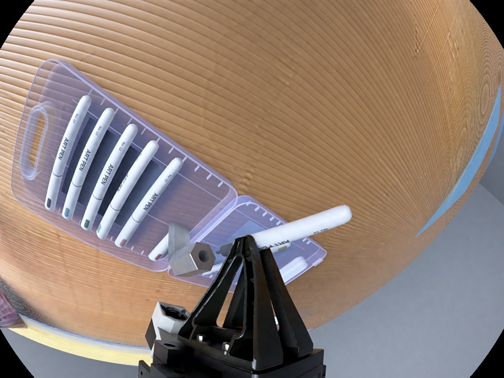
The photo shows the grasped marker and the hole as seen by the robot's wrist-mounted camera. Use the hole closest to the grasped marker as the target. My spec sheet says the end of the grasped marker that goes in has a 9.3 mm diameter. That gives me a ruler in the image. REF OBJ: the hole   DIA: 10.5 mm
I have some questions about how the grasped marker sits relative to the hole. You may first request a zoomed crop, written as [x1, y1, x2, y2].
[170, 190, 270, 290]
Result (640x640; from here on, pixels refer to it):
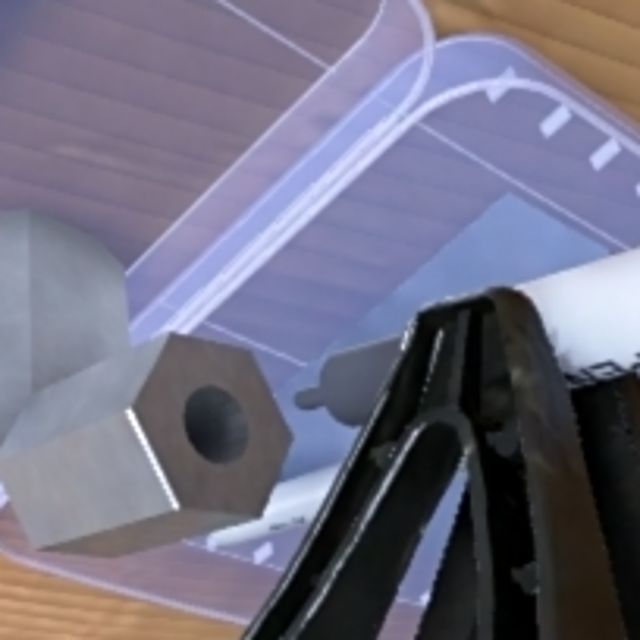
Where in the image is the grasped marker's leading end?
x=296, y=401
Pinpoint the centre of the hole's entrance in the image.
x=216, y=424
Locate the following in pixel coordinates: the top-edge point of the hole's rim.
x=201, y=386
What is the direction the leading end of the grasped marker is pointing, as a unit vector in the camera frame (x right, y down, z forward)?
[-0.76, 0.36, 0.55]
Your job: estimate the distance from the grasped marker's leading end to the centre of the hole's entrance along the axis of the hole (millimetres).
13
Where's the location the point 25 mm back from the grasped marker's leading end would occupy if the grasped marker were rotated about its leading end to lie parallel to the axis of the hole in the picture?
x=446, y=342
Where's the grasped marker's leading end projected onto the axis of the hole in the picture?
x=283, y=399
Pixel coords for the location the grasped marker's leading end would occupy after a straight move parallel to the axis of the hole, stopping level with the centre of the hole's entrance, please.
x=229, y=426
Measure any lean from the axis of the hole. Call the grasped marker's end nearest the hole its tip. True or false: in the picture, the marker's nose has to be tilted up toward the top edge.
False
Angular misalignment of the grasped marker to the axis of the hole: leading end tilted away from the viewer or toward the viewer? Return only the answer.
Away
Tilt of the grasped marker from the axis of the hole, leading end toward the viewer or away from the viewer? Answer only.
Away
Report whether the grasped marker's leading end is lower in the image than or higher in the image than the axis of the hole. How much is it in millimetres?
1 mm lower
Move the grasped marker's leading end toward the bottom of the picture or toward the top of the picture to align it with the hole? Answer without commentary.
Up
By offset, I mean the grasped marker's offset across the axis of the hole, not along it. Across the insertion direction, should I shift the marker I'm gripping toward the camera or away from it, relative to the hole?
I should shift it toward the camera.
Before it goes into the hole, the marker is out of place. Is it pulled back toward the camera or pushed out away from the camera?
Pushed out
